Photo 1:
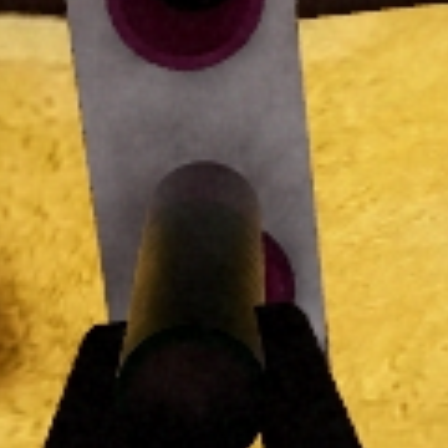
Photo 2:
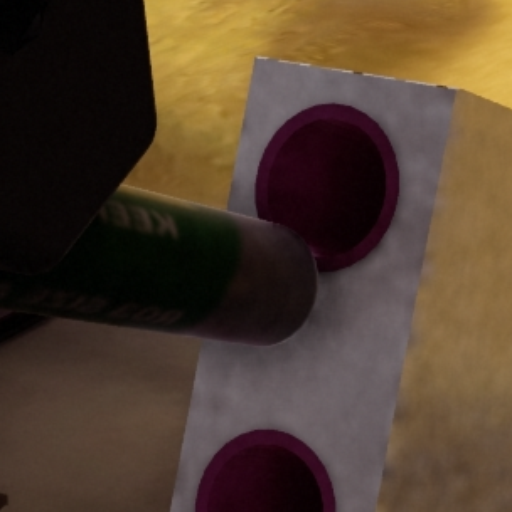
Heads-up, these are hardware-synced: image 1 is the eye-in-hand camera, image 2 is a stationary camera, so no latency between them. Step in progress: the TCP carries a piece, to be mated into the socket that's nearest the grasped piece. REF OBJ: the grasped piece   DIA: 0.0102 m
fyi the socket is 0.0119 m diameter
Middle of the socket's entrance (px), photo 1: (218, 289)
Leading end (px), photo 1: (204, 213)
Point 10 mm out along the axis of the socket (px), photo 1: (217, 324)
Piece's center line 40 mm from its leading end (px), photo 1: (192, 384)
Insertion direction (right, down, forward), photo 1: [0.04, -0.29, 0.96]
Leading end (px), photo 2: (269, 286)
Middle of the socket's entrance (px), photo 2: (325, 187)
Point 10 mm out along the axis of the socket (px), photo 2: (250, 167)
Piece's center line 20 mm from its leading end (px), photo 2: (95, 250)
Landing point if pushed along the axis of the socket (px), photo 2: (308, 292)
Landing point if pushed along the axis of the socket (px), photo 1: (205, 198)
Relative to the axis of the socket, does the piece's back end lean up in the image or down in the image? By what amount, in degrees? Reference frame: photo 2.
Up, 1°
